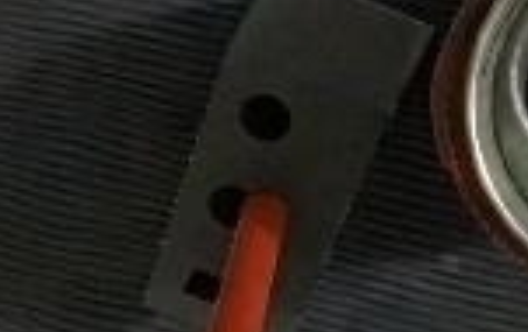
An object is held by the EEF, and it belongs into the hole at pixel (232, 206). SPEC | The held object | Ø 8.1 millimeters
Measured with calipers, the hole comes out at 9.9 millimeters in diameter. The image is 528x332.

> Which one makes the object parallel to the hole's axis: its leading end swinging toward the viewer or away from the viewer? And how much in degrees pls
Away, 0.8°

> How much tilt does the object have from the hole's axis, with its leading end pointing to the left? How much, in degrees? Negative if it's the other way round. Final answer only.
5.2

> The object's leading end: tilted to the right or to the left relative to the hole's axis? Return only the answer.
Left

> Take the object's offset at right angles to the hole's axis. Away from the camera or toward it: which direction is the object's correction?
Away from the camera.

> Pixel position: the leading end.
[265, 205]

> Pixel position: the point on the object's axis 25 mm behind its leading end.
[244, 291]

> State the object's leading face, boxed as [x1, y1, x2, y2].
[244, 187, 287, 223]

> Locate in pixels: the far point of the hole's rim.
[224, 225]

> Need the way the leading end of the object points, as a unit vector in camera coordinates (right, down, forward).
[0.14, -0.57, 0.81]

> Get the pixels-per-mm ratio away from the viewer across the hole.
4.1

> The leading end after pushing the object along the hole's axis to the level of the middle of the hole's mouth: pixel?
[275, 183]

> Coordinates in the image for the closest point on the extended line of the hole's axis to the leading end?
[222, 228]

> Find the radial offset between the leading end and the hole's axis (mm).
10.8 mm
